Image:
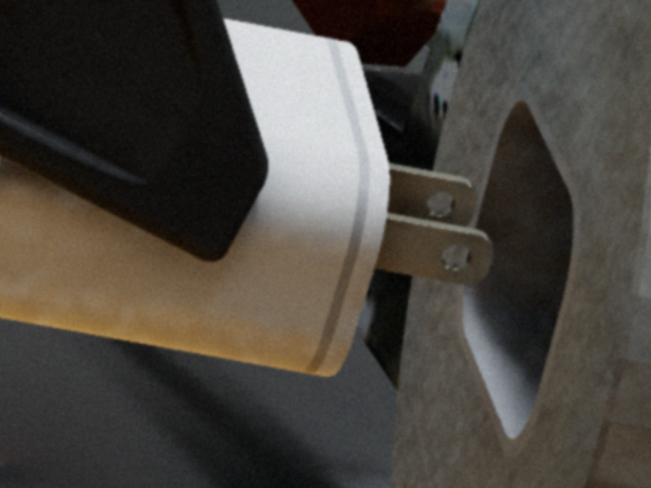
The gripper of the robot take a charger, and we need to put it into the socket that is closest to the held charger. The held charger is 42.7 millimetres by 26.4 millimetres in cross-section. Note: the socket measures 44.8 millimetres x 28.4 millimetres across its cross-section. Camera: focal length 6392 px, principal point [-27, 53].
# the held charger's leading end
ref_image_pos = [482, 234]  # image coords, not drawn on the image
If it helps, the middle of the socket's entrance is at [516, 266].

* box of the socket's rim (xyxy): [462, 103, 573, 435]
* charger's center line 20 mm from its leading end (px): [307, 201]
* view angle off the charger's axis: 75.9 deg
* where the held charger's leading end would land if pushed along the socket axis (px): [521, 241]
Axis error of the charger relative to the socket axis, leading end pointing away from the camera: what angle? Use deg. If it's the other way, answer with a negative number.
0.7
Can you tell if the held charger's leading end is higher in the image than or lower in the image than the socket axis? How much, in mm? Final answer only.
higher, 2.9 mm
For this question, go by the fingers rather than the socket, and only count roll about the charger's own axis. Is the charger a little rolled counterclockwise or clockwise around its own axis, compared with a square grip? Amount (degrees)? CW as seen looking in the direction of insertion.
clockwise, 19.3 deg
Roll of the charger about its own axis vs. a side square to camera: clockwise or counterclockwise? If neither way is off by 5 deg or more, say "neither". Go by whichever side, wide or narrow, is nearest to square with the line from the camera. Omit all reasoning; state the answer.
clockwise
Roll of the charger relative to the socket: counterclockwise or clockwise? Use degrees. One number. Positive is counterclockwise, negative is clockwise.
-6.0
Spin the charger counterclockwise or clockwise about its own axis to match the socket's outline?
counterclockwise
